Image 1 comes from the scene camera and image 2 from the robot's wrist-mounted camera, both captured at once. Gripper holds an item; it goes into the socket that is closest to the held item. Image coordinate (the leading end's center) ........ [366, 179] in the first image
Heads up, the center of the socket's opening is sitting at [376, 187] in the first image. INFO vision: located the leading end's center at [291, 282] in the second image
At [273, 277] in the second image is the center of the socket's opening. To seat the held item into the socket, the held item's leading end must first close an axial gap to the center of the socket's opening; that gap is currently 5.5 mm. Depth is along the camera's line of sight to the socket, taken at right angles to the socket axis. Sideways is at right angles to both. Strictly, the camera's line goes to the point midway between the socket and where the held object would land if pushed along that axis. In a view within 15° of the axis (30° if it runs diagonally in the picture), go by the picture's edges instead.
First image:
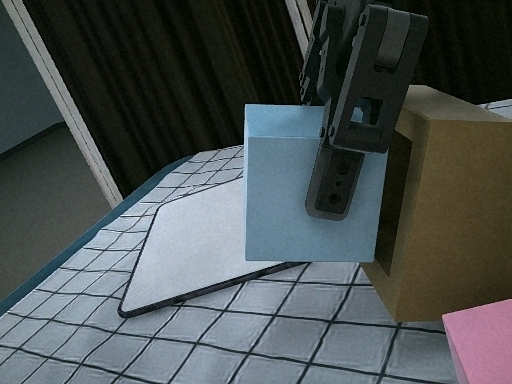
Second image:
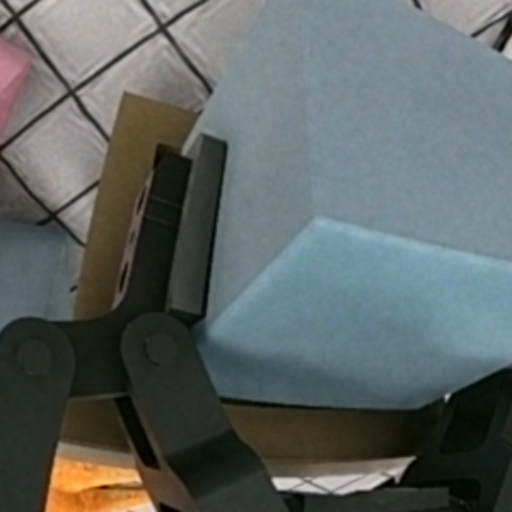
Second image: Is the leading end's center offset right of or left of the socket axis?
right
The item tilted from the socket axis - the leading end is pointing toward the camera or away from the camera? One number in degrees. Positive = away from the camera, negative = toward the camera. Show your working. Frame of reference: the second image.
If it were straight, the item would be seen about 36° from end-on
It's seen about 39° from end-on
Its tail end leans 39 - 36 = 3° away from the camera, so its leading end points toward the camera
So: -3
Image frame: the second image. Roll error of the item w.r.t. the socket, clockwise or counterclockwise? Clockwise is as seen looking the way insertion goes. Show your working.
Across its leading end, its midline runs from [165, 250] to [396, 302]
Matched to the socket, that would run from [165, 254] to [395, 298]
So it's rolled about 2° clockwise
So: clockwise
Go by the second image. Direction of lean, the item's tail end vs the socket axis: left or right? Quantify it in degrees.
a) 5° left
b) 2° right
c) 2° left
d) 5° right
b
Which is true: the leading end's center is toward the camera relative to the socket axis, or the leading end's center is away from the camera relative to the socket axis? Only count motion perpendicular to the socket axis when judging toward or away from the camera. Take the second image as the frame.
toward
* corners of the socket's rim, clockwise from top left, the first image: [365, 109], [412, 141], [389, 278], [350, 220]
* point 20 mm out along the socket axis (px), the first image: [342, 187]
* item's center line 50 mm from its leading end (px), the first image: [281, 178]
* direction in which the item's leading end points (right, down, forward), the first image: [1.00, 0.01, 0.05]
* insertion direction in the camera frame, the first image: [0.99, 0.02, 0.12]
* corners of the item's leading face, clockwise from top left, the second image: [181, 147], [380, 210], [415, 412], [151, 386]
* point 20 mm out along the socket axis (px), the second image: [303, 243]
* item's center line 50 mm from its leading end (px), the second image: [400, 174]
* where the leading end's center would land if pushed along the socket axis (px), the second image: [283, 290]
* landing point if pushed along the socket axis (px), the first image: [375, 180]
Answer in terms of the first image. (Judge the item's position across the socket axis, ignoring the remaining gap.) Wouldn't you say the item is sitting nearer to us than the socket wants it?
No
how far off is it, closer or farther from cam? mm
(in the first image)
farther, 1.4 mm
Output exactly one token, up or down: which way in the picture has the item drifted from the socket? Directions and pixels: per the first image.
up
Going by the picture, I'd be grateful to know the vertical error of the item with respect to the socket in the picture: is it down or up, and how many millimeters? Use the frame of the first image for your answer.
Up, 4.5 mm
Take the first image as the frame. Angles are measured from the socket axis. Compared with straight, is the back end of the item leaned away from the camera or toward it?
Away from the camera
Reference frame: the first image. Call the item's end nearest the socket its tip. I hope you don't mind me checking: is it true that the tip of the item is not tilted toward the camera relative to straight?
No
